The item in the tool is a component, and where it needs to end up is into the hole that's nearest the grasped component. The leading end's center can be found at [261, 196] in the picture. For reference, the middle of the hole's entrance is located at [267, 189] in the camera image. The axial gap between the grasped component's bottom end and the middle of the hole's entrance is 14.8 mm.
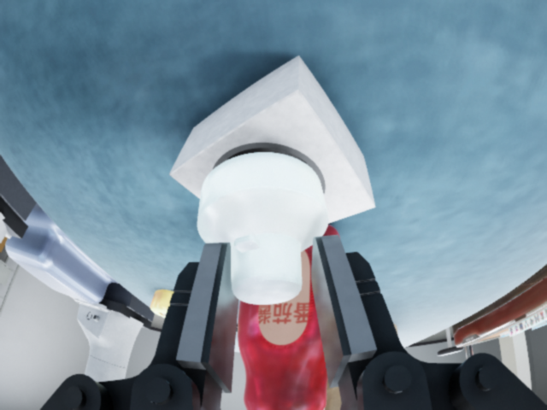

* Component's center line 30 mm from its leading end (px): [266, 278]
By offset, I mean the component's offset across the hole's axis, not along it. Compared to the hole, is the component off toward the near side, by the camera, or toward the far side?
Toward the near side, 11.9 mm.
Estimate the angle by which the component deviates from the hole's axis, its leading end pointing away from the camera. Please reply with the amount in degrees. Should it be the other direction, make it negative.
-2
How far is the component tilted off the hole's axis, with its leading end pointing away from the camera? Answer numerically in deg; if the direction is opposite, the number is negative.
-2
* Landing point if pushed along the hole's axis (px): [266, 167]
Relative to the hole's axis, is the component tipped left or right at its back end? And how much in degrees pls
Right, 9 deg
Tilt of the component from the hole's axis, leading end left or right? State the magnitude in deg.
Left, 9 deg
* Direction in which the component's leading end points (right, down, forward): [-0.07, -0.80, 0.59]
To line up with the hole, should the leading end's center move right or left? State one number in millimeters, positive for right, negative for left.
1.8
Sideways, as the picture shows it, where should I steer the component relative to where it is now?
Further right
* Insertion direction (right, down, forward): [0.09, -0.77, 0.63]
